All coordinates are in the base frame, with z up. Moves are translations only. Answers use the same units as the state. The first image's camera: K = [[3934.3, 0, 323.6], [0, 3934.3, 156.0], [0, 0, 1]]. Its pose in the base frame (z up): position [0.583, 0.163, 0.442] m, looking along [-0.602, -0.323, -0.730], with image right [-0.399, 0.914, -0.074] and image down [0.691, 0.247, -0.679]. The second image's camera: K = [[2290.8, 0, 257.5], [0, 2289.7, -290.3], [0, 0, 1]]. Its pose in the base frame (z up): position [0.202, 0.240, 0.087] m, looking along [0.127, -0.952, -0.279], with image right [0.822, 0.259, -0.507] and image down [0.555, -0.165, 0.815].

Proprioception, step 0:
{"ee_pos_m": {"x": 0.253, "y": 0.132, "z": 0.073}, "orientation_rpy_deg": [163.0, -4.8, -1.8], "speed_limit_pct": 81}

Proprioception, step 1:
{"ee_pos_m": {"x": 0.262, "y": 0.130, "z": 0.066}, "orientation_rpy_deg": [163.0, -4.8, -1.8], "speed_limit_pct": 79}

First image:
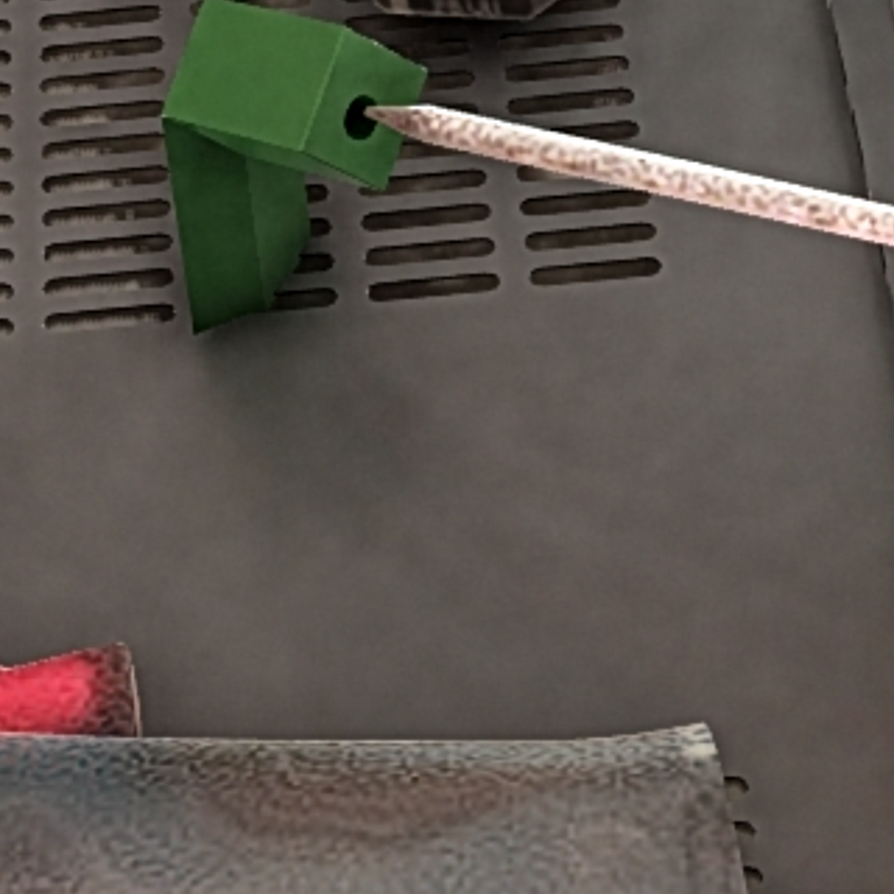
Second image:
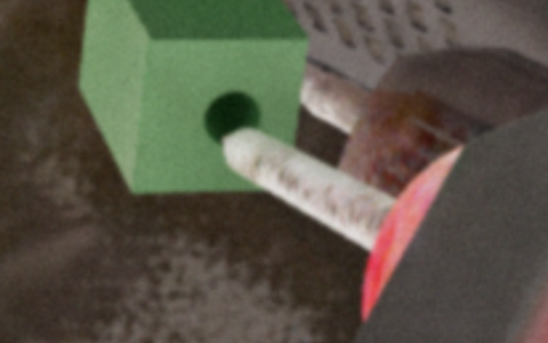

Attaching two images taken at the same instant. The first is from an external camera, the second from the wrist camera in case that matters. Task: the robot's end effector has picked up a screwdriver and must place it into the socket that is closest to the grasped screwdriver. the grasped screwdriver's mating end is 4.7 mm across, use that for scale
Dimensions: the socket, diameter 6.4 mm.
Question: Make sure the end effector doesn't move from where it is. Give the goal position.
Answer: {"x": 0.262, "y": 0.130, "z": 0.066}
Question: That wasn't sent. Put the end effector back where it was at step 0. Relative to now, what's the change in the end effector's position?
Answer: {"x": -0.009, "y": 0.002, "z": 0.007}
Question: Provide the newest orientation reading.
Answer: [163.0, -4.8, -1.8]
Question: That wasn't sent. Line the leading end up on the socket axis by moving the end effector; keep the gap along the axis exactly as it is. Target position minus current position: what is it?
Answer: {"x": 0.000, "y": 0.001, "z": -0.002}
